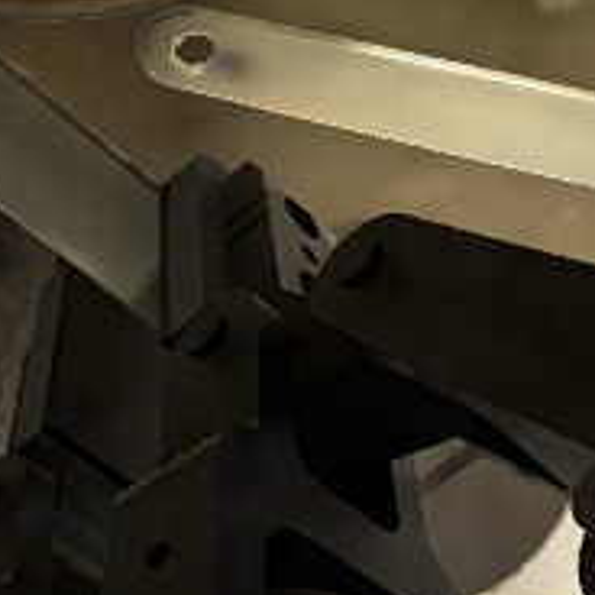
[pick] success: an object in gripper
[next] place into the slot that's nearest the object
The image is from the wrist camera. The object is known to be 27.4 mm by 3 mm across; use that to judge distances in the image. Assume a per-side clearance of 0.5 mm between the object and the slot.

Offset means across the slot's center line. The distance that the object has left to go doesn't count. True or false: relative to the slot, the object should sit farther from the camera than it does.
True
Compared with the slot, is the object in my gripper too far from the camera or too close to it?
It's too close to the camera.
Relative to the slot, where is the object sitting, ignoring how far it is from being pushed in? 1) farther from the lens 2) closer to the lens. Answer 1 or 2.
2
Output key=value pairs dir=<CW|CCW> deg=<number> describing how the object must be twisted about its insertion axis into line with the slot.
dir=CW deg=9
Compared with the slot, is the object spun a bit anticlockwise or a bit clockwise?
anticlockwise
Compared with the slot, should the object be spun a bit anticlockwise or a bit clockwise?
clockwise
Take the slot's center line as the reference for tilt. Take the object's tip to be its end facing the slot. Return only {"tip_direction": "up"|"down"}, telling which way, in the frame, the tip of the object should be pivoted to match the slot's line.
{"tip_direction": "up"}
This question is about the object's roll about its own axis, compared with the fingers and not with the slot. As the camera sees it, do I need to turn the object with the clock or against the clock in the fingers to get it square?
with
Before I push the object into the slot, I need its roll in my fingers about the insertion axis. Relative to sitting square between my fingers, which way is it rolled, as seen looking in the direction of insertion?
Counterclockwise
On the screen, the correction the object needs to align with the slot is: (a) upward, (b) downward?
(a) upward
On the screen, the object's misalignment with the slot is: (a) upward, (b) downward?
(b) downward
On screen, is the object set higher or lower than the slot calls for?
lower
